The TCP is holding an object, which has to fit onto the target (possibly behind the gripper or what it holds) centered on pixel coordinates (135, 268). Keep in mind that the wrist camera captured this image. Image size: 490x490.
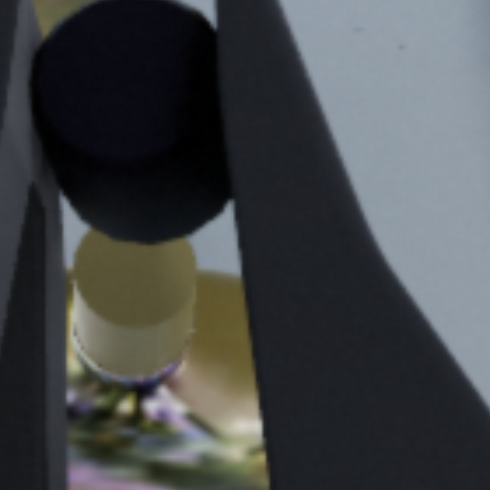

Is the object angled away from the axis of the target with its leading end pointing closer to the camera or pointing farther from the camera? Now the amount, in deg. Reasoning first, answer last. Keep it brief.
Leading end at [151, 155]
10 mm back along its center line: [134, 98]
If it were straight, that would be at [154, 92]
The difference has a component of 6.6 px closer to the camera
At about 11.96 px/mm, that's 6.6 / 11.96 = 0.6 mm
Its top leans asin(0.6 / 10) = 3° that way, so its leading end points farther from the camera
Final answer: Farther, 3°
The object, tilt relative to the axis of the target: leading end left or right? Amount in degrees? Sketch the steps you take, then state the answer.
Leading end at [151, 155]
10 mm back along its center line: [134, 98]
If it were straight, that would be at [154, 92]
The difference has a component of 19.4 px left
At about 13.54 px/mm, that's 19.4 / 13.54 = 1.4 mm
Its top leans asin(1.4 / 10) = 8° that way, so its leading end points right
Final answer: Right, 8°
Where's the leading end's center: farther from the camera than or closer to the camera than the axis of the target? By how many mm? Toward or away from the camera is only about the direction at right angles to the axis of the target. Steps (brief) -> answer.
Leading end at [151, 155], target at [135, 268]
Gap along the axis ≈ 29.5 mm
Pushed straight on, it lands at [143, 305]
Its miss has a component of 37.0 px closer to the camera
Scale that way ≈ 10.34 px/mm
Offset = 37.0 / 10.34 = 3.6 mm
Final answer: Closer, 3.6 mm
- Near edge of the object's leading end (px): [147, 247]
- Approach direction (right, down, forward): [0.00, 0.61, 0.79]
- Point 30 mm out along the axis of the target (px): [141, 110]
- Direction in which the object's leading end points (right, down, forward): [0.15, 0.57, 0.81]
